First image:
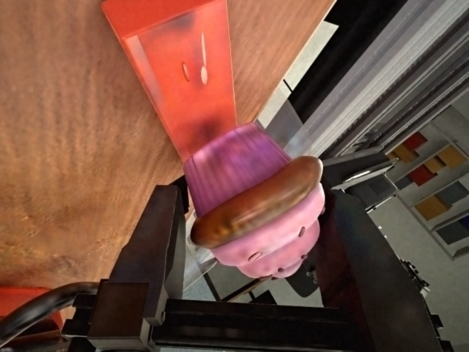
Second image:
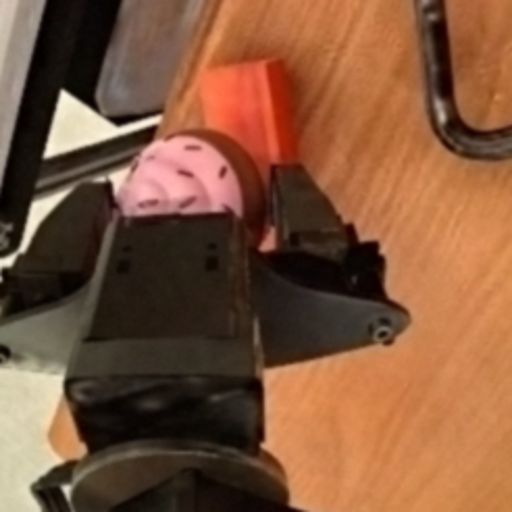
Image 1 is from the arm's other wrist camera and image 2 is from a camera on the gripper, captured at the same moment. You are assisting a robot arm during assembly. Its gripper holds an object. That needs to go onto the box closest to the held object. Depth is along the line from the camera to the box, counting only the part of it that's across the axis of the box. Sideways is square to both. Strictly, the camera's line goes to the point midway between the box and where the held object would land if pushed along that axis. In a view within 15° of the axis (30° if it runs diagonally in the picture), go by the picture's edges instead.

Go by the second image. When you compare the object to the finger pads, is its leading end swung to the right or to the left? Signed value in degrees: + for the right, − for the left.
34
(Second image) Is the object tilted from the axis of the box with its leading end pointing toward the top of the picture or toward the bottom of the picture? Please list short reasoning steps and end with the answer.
Leading end at (237, 213)
50 mm back along its center line: (137, 200)
If it were straight, that would be at (147, 265)
The difference has a component of 62.2 px toward the top of the picture
At about 3.58 px/mm, that's 62.2 / 3.58 = 17.4 mm
Its tail end leans asin(17.4 / 50) = 20° that way, so its leading end points toward the bottom of the picture
So: down
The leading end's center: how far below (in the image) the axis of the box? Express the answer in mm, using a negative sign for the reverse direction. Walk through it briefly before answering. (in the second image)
Leading end at (237, 213), box at (250, 197)
Gap along the axis ≈ 10.7 mm
Pushed straight on, it lands at (252, 203)
Its miss has a component of 6.5 px toward the bottom of the picture
Scale that way ≈ 2.84 px/mm
Offset = 6.5 / 2.84 = 2.3 mm
So: 2.3
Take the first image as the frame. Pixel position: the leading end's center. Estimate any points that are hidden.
(217, 143)
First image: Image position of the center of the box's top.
(205, 126)
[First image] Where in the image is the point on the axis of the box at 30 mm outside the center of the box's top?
(245, 188)
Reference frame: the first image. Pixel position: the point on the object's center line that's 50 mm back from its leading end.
(289, 260)
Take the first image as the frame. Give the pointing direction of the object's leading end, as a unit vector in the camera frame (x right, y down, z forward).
[-0.52, -0.85, 0.00]
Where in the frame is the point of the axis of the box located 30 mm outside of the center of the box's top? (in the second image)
(204, 224)
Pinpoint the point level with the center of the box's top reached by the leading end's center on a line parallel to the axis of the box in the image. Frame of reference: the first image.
(204, 122)
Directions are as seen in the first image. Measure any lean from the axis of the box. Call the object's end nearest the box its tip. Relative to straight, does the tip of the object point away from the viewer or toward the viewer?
toward
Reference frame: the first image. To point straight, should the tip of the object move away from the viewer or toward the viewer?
away
